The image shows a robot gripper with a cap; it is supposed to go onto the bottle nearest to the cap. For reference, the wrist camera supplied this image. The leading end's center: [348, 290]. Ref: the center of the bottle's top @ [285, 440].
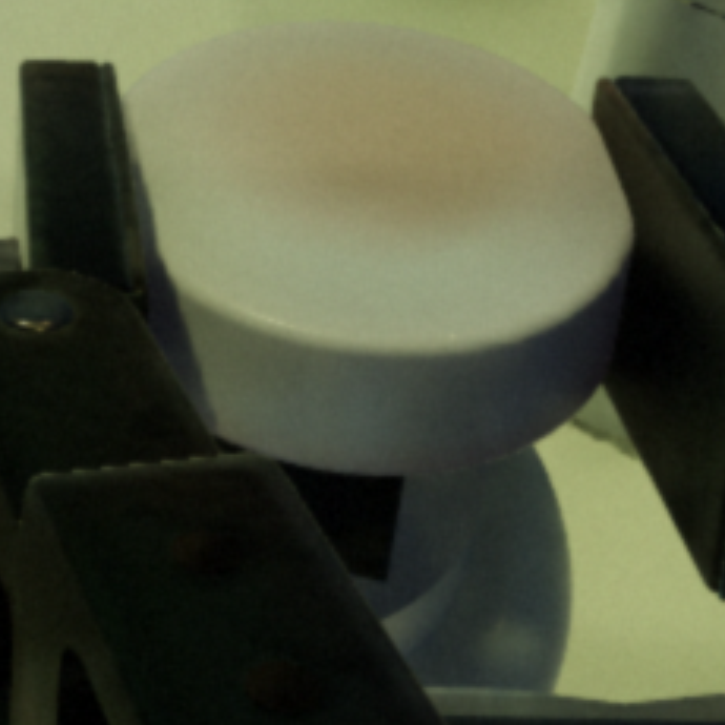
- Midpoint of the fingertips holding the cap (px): [339, 184]
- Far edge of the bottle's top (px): [308, 266]
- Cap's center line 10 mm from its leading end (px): [361, 187]
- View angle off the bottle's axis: 24.9°
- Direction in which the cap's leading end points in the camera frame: [-0.01, 0.85, 0.53]
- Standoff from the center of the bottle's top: 28 mm
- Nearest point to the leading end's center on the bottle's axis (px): [302, 287]
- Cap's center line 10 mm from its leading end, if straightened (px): [357, 224]
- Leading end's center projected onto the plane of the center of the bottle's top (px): [326, 443]
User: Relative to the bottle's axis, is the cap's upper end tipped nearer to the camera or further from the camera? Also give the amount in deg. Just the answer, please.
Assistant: 21.0° further
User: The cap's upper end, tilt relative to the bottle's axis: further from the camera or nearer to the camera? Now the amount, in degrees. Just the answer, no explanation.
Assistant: 21.0° further
